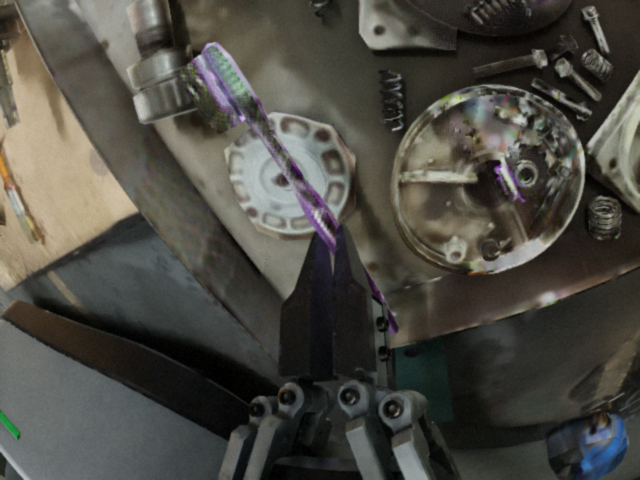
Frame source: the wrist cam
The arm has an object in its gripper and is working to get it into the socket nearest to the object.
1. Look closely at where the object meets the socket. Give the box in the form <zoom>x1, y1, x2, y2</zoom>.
<zoom>370, 290, 470, 390</zoom>
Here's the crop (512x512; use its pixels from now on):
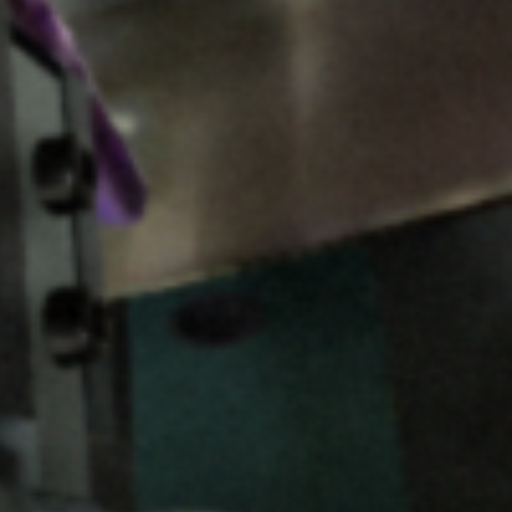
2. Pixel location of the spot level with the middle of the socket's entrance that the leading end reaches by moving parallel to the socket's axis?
[166, 330]
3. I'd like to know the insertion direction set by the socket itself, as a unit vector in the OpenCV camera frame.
[0.37, 0.79, 0.48]
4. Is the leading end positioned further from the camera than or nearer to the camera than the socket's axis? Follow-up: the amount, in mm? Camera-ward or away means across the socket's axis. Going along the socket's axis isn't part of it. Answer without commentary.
1 mm further
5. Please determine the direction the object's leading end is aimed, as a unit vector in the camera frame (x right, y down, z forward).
[0.47, 0.68, 0.56]
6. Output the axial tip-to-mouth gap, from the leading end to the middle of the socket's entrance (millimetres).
23
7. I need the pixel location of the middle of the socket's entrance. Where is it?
[217, 319]
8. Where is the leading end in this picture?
[126, 219]
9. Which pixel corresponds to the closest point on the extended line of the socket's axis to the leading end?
[181, 207]
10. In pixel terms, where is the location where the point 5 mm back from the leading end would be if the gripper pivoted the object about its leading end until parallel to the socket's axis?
[116, 192]
